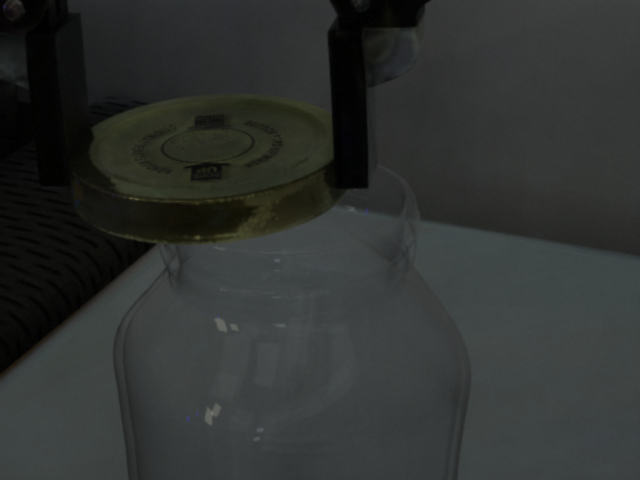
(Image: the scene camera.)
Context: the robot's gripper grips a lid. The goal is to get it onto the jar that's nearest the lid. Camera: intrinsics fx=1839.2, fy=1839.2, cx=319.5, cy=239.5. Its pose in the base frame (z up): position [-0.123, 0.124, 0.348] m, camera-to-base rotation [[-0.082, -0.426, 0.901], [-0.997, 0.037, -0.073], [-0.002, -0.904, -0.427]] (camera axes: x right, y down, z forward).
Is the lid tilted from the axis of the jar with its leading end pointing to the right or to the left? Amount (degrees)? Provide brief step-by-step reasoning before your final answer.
Leading end at [212, 185]
10 mm back along its center line: [209, 145]
If it were straight, that would be at [211, 145]
The difference has a component of 2.4 px to the left
At about 4.33 px/mm, that's 2.4 / 4.33 = 0.6 mm
Its tail end leans asin(0.6 / 10) = 3° that way, so its leading end points to the right
So: 3 deg right

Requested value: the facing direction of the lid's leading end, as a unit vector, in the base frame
[-0.01, -0.05, -1.00]

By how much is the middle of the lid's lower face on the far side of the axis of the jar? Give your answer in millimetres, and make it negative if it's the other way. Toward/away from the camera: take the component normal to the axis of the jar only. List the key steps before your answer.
Leading end at [212, 185], jar at [287, 195]
Gap along the axis ≈ 3.7 mm
Pushed straight on, it lands at [213, 199]
Its miss has a component of 2.5 px nearer to the camera
Scale that way ≈ 1.73 px/mm
Offset = 2.5 / 1.73 = 1.4 mm
So: -1.4

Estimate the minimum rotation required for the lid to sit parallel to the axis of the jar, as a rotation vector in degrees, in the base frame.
[3, 0, 0]

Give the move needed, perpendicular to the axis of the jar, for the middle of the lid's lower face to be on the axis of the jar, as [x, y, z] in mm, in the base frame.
[0.8, -17.4, 0.0]

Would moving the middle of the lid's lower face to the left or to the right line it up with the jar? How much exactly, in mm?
17.4 mm right

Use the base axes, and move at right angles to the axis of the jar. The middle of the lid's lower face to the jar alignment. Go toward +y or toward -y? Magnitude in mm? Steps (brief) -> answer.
Move to the right ≈ 17.4 mm, along [-0.04, -1.00, 0.00]
Move further from the camera ≈ 1.5 mm, along [1.00, -0.04, 0.00]
y: 17.4 × -1.0 + 1.5 × -0.04 = -17.5 mm
So: 17.5 mm -y

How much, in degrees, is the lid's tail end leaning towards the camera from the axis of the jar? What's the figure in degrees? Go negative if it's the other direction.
0

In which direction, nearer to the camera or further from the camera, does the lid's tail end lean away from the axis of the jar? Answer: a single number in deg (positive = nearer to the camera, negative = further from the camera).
0

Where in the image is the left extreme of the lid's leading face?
[72, 195]

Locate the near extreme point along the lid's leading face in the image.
[211, 244]

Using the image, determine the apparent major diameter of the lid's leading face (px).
282

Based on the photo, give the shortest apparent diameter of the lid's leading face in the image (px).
111

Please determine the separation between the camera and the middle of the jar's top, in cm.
43.3 cm

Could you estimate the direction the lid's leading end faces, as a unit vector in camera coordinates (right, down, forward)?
[0.06, 0.90, 0.42]

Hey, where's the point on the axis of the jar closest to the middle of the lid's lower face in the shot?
[286, 181]

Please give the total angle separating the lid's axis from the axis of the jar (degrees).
3

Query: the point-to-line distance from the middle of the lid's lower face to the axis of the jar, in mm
17.4
